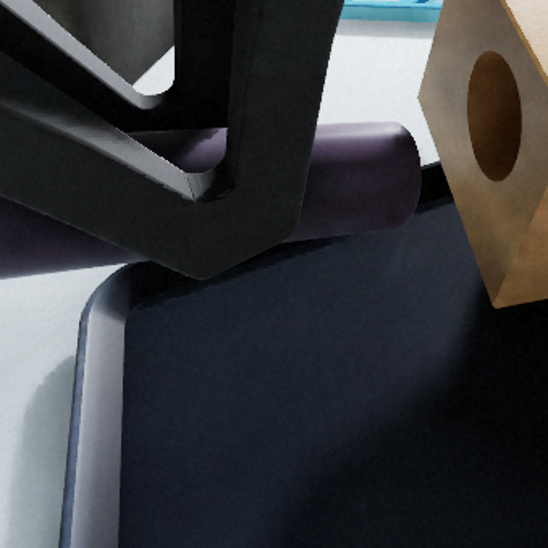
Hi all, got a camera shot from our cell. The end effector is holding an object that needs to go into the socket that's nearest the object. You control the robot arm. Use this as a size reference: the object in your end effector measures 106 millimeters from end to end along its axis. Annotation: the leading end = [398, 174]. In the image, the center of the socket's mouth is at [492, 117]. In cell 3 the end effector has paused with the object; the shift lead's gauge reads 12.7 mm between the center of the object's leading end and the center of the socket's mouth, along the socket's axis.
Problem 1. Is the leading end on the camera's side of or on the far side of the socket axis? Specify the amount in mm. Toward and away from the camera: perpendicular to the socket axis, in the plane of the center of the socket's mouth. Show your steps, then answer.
Leading end at [398, 174], socket at [492, 117]
Gap along the axis ≈ 12.7 mm
Pushed straight in, it lands at [470, 166]
Its miss has a component of 27.5 px away from the camera
Scale that way ≈ 2.39 px/mm
Offset = 27.5 / 2.39 = 11.5 mm
Answer: Far side, 11.5 mm
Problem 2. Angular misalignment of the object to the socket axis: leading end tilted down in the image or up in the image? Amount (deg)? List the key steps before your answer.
Leading end at [398, 174]
50 mm back along its center line: [49, 207]
If it were straight, that would be at [51, 212]
The difference has a component of 7.0 px up in the image
At about 7.74 px/mm, that's 7.0 / 7.74 = 0.9 mm
Its rear end leans asin(0.9 / 50) = 1° that way, so its leading end points down in the image
Answer: Down, 1°
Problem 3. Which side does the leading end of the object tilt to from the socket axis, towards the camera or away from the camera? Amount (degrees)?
Away, 10°
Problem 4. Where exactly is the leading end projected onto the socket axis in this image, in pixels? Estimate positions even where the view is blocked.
[416, 123]
